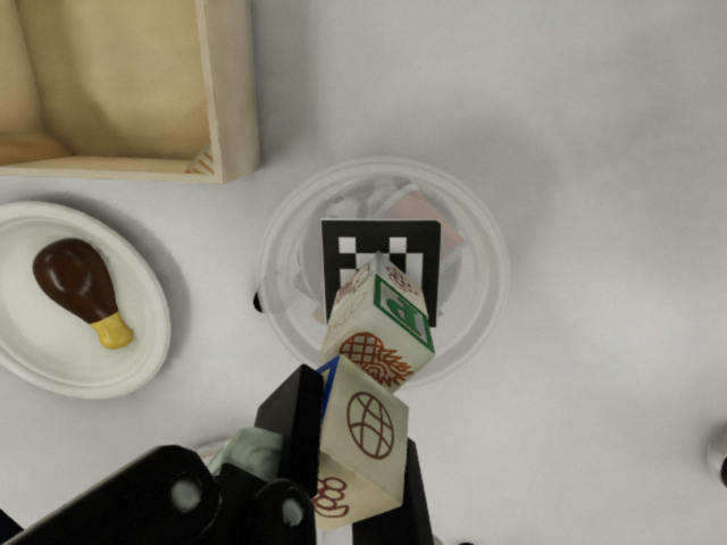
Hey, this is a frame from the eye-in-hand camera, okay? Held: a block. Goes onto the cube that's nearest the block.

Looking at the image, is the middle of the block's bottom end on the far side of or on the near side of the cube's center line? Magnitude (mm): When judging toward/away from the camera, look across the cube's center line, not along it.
far side, 5.1 mm
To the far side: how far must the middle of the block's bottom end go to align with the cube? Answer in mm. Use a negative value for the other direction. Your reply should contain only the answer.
-5.1
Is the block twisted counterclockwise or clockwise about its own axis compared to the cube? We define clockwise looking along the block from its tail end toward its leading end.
clockwise
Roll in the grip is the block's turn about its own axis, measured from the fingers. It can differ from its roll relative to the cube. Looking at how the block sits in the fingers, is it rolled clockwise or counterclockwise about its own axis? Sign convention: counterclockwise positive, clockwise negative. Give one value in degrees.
-3
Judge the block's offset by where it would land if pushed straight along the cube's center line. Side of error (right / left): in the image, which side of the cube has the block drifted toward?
Left
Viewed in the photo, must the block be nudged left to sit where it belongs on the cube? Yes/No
No
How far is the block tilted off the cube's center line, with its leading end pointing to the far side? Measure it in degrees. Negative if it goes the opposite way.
-14
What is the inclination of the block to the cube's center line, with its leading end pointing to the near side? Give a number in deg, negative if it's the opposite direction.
14
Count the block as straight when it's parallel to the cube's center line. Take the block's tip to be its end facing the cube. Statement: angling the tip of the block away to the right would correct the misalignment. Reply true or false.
false
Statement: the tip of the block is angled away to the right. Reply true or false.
true
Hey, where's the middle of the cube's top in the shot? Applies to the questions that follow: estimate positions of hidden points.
[376, 357]
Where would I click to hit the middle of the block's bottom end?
[343, 399]
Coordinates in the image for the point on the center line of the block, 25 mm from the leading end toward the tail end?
[326, 477]
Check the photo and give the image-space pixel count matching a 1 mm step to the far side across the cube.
2.5
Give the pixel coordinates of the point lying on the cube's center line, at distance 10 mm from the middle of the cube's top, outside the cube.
[375, 375]
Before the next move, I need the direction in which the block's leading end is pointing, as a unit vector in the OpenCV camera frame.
[0.14, -0.56, 0.82]
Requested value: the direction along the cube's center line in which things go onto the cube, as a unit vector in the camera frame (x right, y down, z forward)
[0.05, -0.36, 0.93]
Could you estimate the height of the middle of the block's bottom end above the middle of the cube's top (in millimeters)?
17.0 mm
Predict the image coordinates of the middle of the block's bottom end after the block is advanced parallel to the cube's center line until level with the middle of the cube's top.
[348, 367]
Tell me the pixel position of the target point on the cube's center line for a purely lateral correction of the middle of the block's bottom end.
[375, 388]
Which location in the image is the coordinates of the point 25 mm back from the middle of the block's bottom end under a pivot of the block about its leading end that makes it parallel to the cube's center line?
[334, 464]
